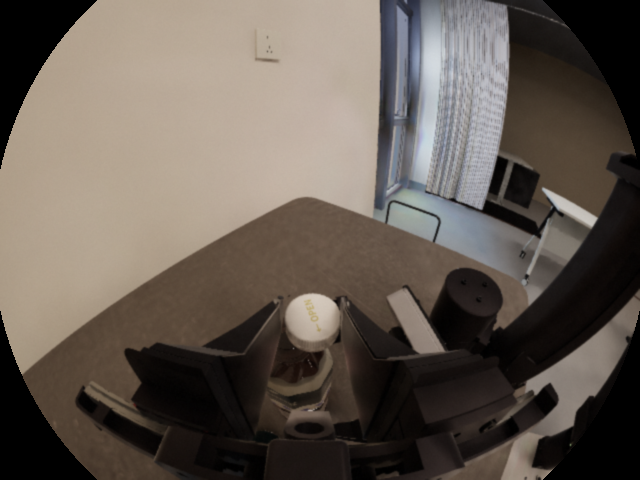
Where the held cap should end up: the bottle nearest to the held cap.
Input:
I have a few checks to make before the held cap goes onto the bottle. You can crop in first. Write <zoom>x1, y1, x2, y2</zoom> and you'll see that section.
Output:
<zoom>210, 230, 390, 410</zoom>
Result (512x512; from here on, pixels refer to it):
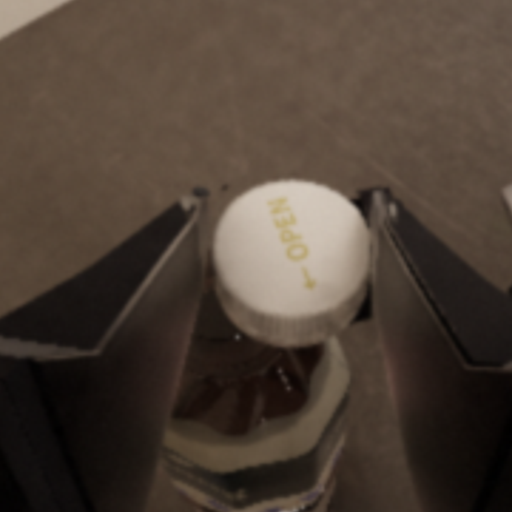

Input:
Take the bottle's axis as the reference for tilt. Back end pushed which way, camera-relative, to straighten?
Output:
Away from the camera.

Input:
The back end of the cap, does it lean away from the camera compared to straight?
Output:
No

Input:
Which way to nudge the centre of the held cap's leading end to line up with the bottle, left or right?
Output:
Left

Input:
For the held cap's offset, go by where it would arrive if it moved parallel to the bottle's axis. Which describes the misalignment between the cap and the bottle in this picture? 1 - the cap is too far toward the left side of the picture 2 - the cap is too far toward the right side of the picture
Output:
2

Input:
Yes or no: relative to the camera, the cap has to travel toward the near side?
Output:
No

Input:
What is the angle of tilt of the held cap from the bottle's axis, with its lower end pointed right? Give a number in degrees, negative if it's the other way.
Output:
0
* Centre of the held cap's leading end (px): [291, 279]
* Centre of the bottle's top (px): [219, 291]
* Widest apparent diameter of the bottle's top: 111 px
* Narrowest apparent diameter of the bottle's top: 93 px
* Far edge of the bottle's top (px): [216, 246]
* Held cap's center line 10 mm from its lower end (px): [291, 256]
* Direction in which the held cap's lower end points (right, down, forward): [-0.03, 0.75, 0.66]
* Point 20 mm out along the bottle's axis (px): [209, 239]
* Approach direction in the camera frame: [-0.01, 0.81, 0.58]
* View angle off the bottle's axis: 32°
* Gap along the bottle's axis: 11.1 mm
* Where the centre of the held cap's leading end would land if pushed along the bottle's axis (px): [292, 306]
